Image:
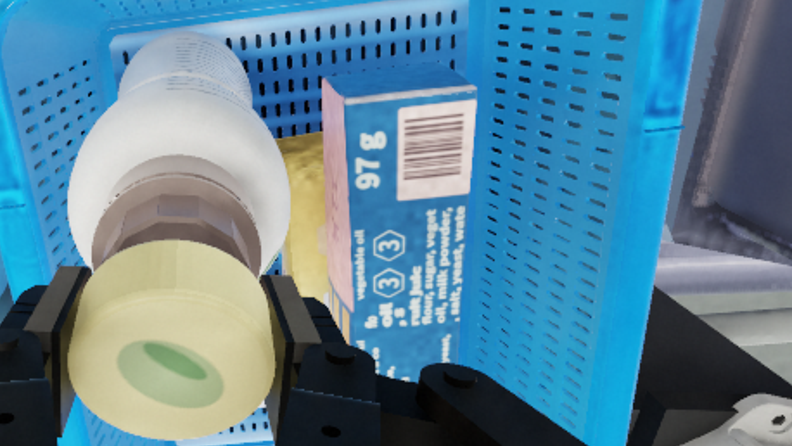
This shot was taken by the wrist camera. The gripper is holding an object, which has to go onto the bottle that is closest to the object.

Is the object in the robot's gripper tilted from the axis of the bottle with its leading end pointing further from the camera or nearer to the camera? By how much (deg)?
11.2° nearer
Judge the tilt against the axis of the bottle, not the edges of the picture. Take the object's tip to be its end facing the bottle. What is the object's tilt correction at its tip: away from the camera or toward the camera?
The tip needs 11.2° away from the camera.
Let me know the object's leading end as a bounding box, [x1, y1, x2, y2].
[80, 236, 267, 380]
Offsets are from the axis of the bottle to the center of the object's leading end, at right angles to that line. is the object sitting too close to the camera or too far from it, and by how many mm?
too far from the camera, 2.1 mm
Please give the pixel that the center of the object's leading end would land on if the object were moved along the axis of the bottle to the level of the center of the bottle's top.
(175, 294)
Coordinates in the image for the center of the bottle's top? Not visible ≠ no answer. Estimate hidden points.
(175, 286)
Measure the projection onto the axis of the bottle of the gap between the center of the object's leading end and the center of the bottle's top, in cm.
0.90
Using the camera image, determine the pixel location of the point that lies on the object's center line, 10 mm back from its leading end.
(172, 346)
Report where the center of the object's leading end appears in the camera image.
(174, 314)
